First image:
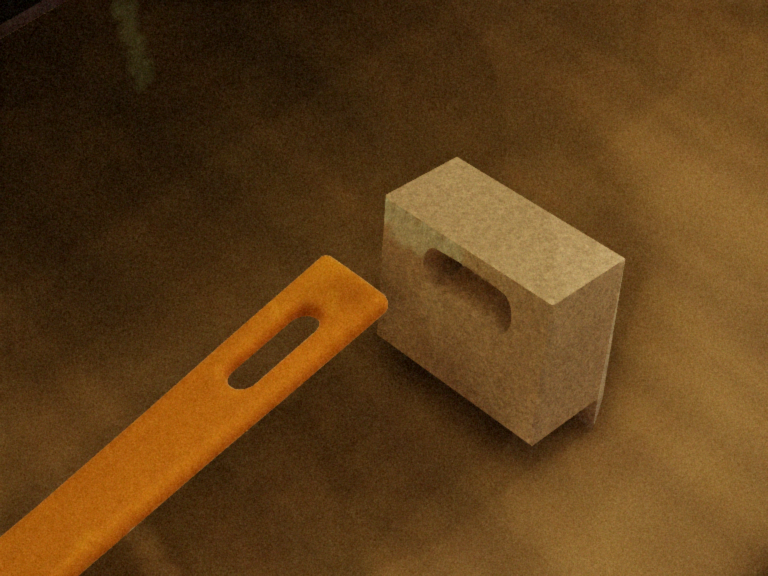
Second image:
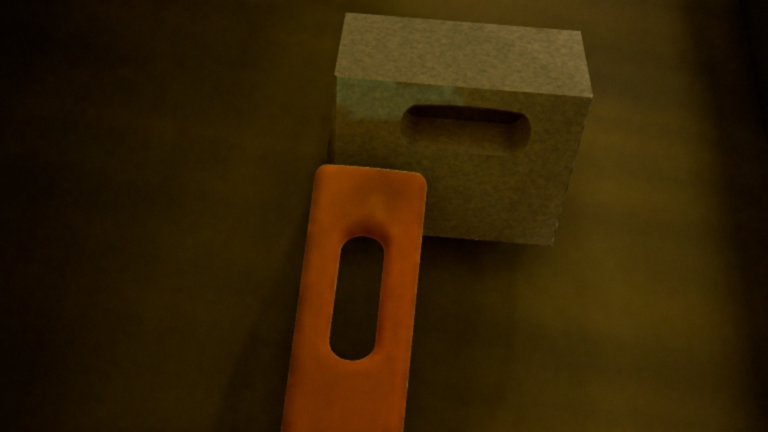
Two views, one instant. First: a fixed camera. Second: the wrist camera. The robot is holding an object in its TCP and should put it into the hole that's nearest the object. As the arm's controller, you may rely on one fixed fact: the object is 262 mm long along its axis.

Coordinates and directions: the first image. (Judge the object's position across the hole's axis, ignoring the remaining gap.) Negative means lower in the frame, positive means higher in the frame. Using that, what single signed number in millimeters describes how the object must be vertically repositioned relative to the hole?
-15 mm
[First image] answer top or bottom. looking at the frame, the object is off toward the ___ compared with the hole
top
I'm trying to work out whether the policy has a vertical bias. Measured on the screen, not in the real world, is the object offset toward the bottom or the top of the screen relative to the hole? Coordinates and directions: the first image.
Top
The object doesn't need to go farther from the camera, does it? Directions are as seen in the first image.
No, it doesn't.
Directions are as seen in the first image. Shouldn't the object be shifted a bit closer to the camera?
Yes
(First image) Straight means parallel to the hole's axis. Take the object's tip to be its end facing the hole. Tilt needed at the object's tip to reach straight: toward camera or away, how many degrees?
Away, 13°
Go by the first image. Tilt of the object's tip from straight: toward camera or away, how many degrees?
Toward, 13°
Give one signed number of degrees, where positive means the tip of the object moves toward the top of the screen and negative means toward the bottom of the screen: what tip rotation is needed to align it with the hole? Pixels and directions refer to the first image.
-10
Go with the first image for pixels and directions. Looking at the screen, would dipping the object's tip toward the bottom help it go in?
Yes
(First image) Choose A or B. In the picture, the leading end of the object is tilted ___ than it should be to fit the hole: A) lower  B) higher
B
